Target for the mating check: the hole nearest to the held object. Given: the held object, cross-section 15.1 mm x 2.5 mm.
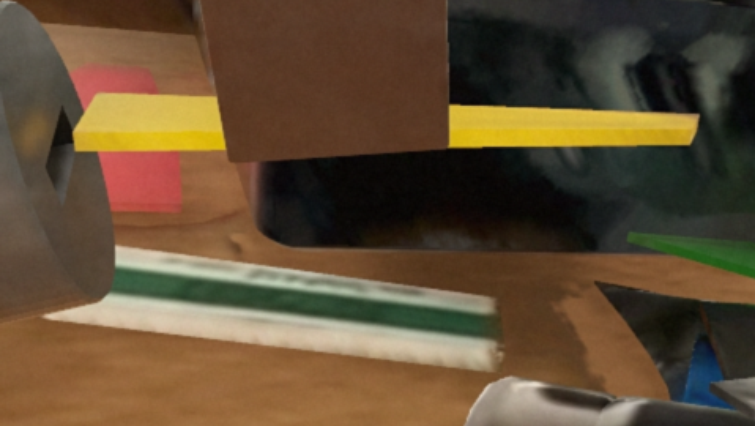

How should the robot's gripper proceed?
Swing the held object's rear end 13 degrees toward the top of the picture, pivoting on its leading end. Roll it 6 degrees anticlockwise, as seen from its rear end. Move the held object 4 mm toward the bottom of the picture and 1 mm away from the viewer. Then slide it straight in.
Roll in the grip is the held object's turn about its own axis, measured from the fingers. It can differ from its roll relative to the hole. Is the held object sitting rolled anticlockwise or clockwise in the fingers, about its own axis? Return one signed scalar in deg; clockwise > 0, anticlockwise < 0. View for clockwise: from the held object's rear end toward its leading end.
7
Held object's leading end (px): (86, 120)
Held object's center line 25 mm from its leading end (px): (288, 123)
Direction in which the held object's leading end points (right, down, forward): [-0.97, 0.02, -0.25]
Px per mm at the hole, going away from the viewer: 2.0
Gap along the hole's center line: 4 mm
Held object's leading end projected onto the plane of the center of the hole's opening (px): (51, 127)
